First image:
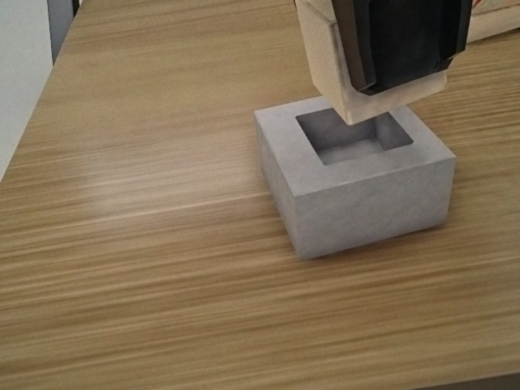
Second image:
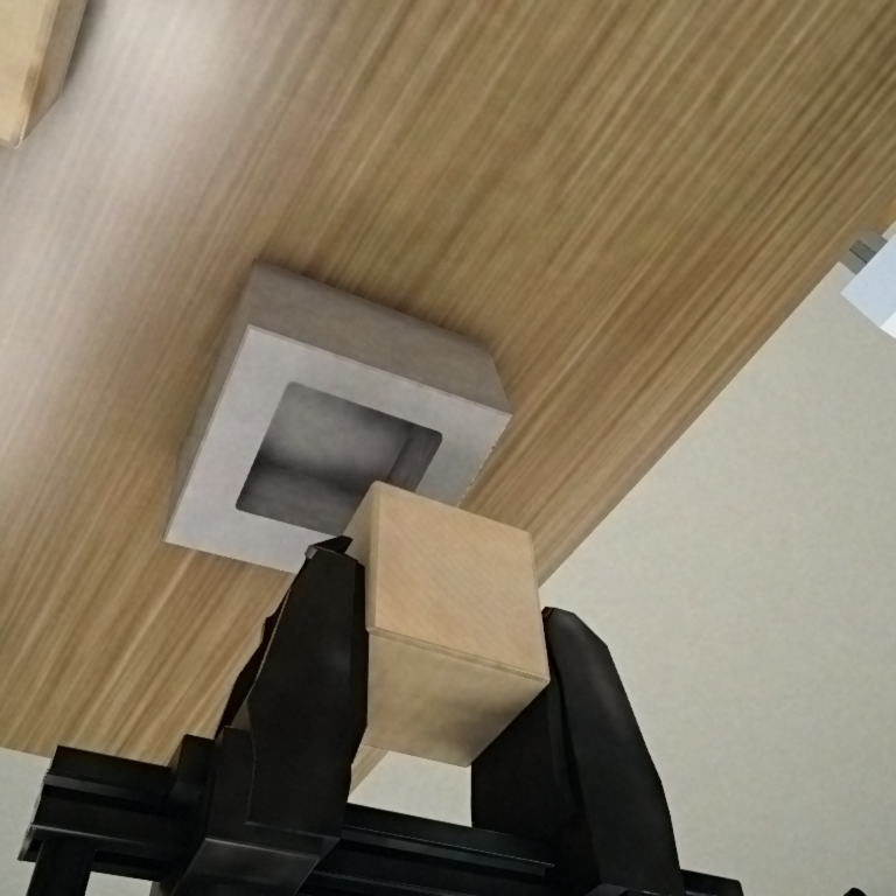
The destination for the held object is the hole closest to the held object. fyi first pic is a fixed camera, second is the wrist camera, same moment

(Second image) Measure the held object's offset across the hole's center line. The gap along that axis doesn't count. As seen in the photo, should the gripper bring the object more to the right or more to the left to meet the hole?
It should bring it more to the left.
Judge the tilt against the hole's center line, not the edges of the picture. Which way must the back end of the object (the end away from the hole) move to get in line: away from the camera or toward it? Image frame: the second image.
Toward it
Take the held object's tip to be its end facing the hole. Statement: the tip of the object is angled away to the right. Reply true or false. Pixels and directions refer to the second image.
true
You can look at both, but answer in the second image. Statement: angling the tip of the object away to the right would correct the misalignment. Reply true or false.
false
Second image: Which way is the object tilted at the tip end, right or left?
Right
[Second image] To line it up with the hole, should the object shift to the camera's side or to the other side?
the camera's side
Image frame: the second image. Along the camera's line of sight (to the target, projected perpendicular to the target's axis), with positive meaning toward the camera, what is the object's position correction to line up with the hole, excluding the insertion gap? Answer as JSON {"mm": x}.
{"mm": 5}
